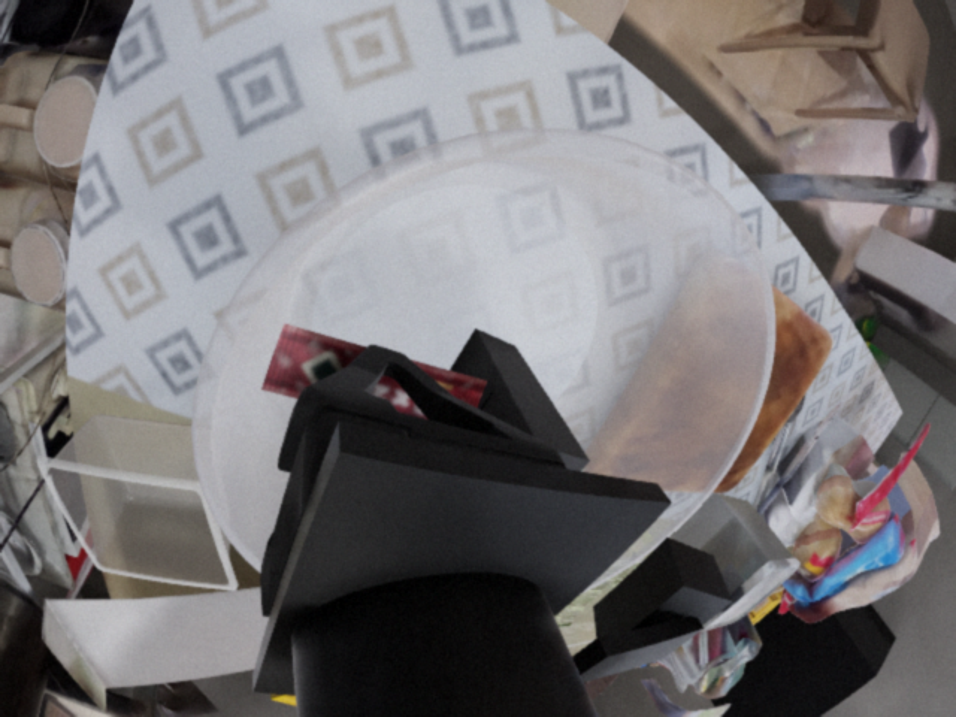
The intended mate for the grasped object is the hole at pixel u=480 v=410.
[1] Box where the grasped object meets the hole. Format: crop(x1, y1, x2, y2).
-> crop(240, 220, 590, 570)
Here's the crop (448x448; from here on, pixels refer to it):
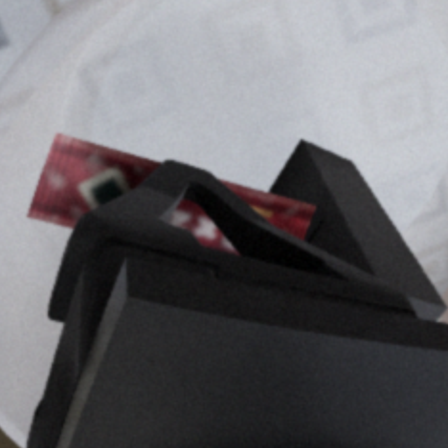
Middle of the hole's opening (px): (307, 244)
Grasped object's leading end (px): (303, 241)
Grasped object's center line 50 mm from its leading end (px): (162, 208)
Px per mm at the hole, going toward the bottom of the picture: 2.8
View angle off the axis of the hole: 60 degrees
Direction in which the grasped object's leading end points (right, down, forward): [0.84, 0.25, 0.49]
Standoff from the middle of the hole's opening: 0.0080 m
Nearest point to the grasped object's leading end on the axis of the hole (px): (288, 237)
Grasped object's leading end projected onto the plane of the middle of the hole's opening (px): (322, 248)
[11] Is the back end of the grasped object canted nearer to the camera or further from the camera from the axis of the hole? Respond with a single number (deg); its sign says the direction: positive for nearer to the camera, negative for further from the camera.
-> 2
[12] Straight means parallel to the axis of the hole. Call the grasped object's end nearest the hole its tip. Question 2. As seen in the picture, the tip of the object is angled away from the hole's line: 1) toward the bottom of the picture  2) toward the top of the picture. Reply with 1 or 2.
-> 2
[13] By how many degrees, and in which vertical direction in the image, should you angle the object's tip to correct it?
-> 5° down
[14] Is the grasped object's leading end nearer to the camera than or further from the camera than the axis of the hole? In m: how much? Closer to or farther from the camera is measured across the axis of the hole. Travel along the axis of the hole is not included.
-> Nearer, 0.0109 m
